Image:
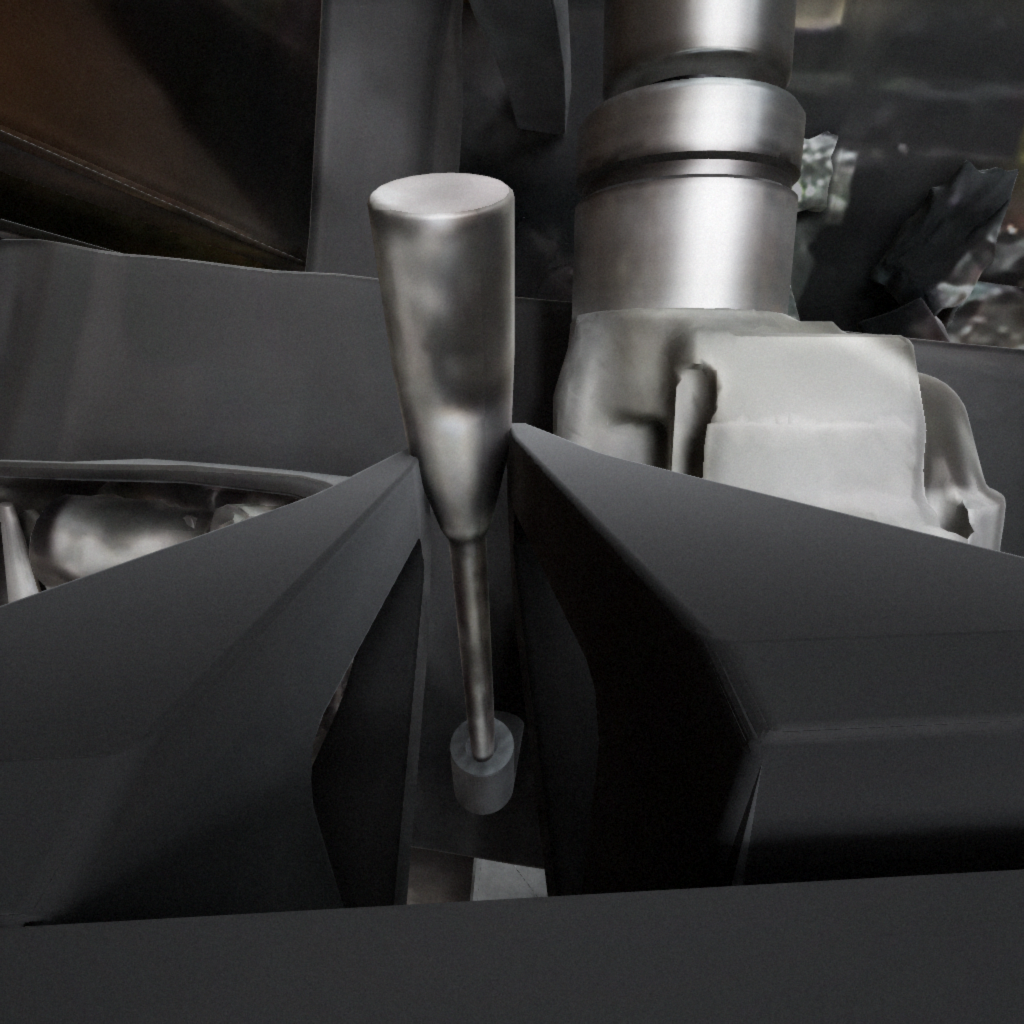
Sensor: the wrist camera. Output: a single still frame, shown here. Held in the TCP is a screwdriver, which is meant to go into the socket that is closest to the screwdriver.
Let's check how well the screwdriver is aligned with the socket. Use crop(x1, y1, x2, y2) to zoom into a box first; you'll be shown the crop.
crop(430, 680, 580, 830)
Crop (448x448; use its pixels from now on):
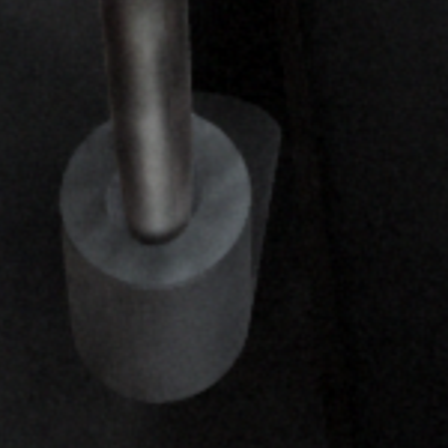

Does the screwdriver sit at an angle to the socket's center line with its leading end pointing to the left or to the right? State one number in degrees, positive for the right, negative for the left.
1

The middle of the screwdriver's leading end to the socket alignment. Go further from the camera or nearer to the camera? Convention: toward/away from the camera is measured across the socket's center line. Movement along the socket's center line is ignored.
Further

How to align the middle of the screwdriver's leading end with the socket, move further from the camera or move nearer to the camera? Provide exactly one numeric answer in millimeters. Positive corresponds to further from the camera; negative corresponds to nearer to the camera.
3

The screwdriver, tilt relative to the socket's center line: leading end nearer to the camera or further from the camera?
Further

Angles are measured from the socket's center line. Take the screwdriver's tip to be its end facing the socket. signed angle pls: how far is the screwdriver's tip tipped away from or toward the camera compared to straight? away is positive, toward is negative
+3°

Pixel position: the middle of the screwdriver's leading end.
(159, 220)

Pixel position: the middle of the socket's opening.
(155, 193)

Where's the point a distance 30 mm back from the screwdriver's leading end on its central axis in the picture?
(146, 15)

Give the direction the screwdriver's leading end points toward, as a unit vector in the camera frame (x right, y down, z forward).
[0.00, 0.71, 0.70]

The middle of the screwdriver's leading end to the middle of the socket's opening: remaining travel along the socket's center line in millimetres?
1 mm

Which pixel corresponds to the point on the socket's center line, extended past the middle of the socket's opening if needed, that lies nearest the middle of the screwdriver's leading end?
(155, 184)

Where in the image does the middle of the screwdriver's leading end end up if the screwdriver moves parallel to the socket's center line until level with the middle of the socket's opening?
(160, 229)

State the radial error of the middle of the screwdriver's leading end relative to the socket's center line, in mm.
3 mm
